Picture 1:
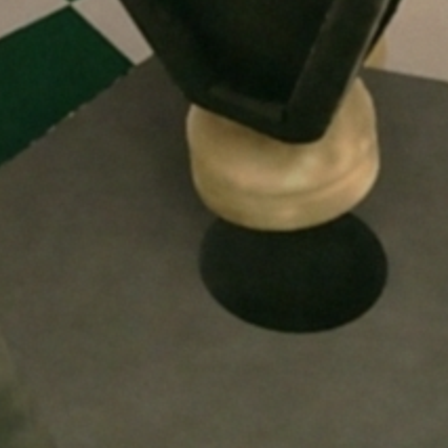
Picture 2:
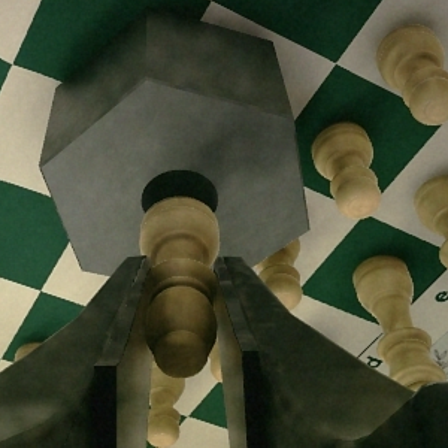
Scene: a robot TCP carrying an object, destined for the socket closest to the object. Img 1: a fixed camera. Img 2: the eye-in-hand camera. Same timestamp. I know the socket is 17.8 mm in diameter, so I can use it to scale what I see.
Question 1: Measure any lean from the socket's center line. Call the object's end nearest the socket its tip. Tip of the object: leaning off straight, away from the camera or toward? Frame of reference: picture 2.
Away
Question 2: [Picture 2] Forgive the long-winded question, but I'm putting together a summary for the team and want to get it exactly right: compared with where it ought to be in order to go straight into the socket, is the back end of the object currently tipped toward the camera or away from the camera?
Toward
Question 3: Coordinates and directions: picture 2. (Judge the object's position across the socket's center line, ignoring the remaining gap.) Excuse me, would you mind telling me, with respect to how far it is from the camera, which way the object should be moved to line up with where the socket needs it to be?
Farther from the camera
